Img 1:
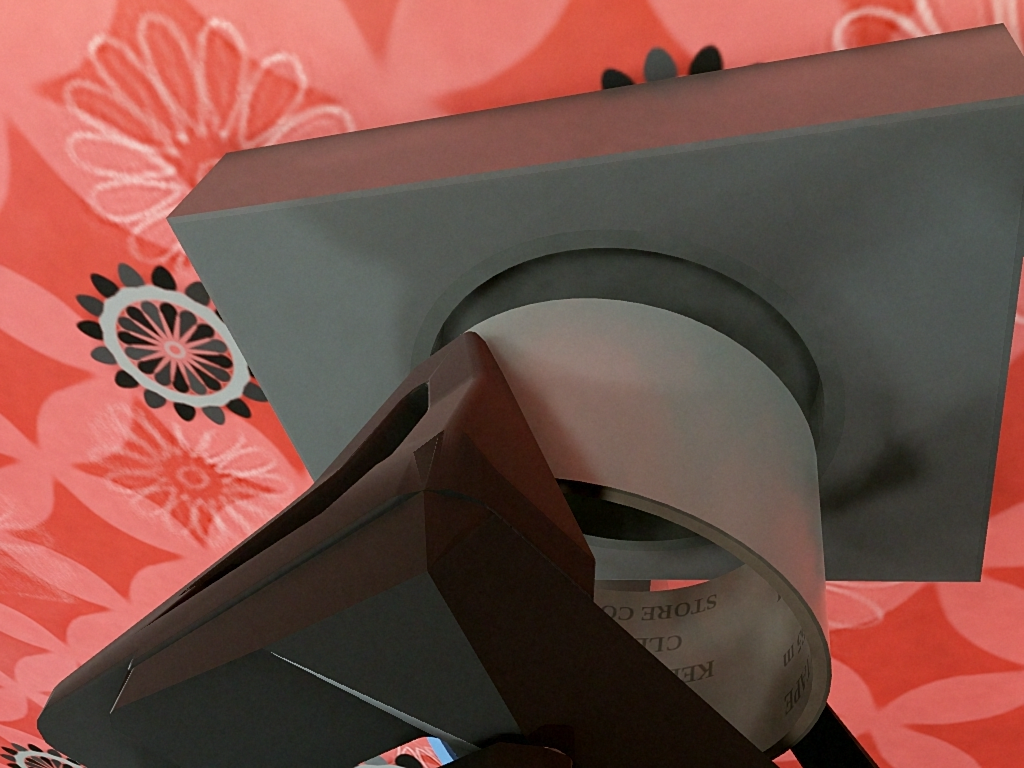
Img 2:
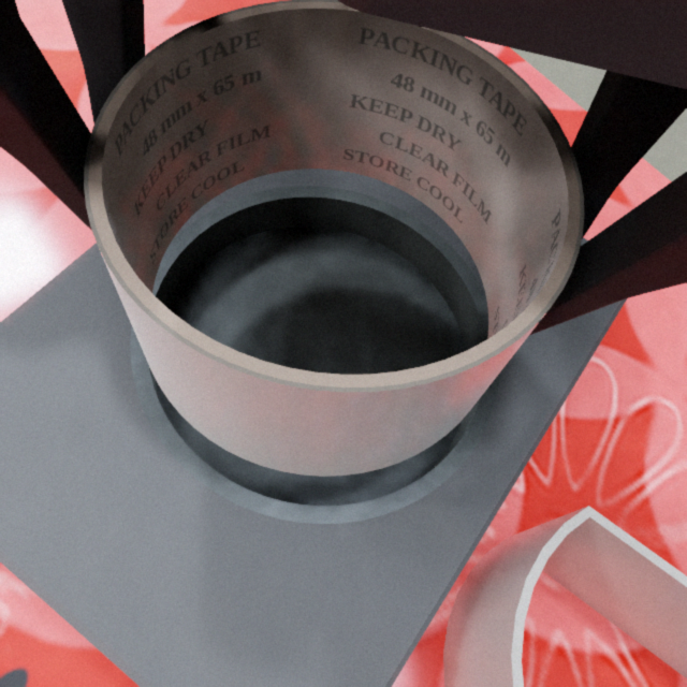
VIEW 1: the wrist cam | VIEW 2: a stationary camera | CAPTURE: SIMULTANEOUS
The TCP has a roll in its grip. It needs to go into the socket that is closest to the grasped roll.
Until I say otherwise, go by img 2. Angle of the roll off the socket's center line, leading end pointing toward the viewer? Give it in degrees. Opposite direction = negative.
+0.8
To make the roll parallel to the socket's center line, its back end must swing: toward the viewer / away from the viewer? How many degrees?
0.8 degrees toward
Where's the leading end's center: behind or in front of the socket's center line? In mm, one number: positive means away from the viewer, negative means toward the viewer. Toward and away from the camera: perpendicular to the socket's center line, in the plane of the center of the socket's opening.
+0.1
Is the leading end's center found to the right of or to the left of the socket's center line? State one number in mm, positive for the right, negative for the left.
-1.7
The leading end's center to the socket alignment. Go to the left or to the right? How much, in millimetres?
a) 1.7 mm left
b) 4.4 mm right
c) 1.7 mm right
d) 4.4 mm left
c
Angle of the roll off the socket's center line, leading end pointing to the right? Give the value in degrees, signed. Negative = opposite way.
+2.8
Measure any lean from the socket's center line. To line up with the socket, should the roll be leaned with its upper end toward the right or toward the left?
Its upper end should be leaned toward the right.
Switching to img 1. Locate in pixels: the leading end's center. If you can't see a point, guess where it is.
[603, 469]
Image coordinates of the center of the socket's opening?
[617, 415]
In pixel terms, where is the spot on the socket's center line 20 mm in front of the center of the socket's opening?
[606, 482]
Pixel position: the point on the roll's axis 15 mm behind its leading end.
[592, 523]
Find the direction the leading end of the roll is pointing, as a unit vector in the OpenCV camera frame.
[0.21, -0.62, 0.76]
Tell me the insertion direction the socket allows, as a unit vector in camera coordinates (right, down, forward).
[0.19, -0.66, 0.73]
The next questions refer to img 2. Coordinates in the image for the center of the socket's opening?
[322, 334]
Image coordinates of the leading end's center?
[324, 298]
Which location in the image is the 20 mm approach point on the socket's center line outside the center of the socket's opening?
[332, 296]
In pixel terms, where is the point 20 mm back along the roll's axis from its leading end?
[330, 248]
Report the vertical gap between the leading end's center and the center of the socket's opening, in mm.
17.8
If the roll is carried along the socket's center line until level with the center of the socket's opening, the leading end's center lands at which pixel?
[316, 332]
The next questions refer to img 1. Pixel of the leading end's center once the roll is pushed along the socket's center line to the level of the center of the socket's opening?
[612, 410]
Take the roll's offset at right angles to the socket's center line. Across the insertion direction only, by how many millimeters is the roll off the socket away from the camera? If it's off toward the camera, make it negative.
-1.3 mm
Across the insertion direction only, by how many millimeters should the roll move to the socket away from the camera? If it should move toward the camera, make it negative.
+1.3 mm
